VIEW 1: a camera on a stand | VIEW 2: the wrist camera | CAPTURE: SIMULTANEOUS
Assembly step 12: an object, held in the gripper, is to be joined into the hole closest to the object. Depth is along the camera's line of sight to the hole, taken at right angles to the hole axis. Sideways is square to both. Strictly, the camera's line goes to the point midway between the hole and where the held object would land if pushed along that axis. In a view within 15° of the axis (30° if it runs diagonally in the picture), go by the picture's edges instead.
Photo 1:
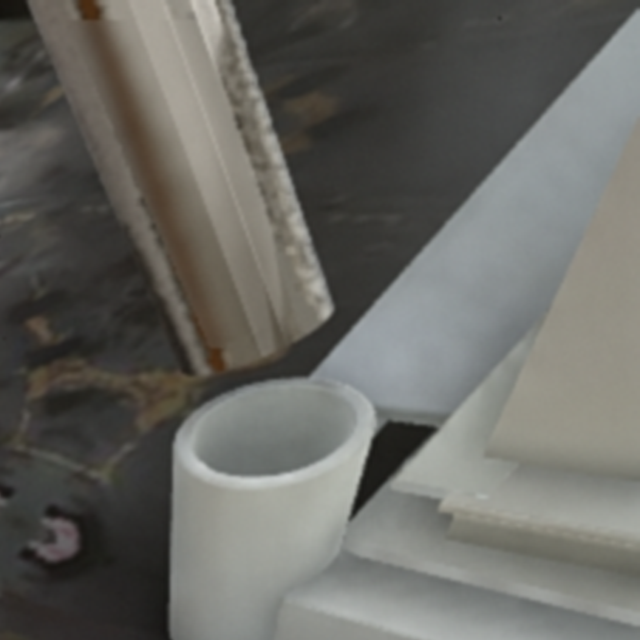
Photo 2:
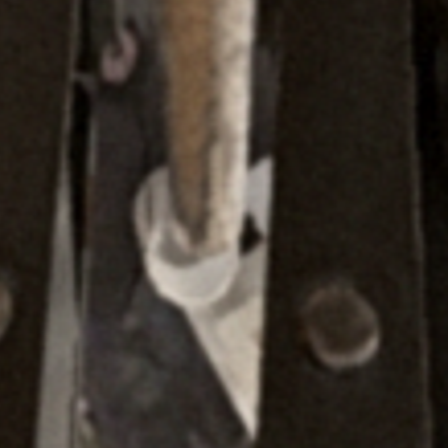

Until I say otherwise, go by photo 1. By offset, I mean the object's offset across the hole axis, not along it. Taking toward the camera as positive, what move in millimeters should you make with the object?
8.3 mm

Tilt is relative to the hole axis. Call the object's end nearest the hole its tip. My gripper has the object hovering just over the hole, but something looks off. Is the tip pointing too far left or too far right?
Too far right.

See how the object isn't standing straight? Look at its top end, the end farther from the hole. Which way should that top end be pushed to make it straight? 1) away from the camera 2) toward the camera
2

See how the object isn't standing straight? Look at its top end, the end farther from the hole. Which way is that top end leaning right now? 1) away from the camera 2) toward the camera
1
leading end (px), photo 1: (252, 339)
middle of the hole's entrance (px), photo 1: (268, 430)
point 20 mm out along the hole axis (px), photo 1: (286, 313)
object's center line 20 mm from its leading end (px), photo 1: (202, 206)
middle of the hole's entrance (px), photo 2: (192, 253)
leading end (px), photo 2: (206, 217)
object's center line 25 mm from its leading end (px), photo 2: (206, 175)
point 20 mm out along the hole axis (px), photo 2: (201, 274)
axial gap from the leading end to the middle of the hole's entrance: 9.2 mm
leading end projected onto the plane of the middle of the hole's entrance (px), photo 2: (202, 209)
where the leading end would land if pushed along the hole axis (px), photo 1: (246, 389)

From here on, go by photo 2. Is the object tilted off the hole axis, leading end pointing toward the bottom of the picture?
yes

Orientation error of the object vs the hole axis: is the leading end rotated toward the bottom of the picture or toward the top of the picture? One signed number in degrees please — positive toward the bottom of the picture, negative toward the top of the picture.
26.4

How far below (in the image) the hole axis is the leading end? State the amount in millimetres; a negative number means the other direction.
-8.5

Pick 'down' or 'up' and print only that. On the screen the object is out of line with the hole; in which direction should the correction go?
down
